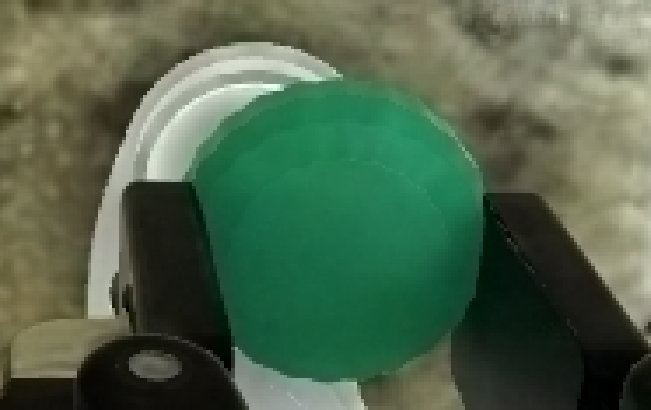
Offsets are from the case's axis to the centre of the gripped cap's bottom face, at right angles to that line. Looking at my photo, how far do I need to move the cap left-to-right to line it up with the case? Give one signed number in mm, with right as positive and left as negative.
-7 mm

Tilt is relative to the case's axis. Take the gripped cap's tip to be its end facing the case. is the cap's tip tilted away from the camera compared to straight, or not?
no

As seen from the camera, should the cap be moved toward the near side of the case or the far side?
near

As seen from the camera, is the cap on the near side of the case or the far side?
far
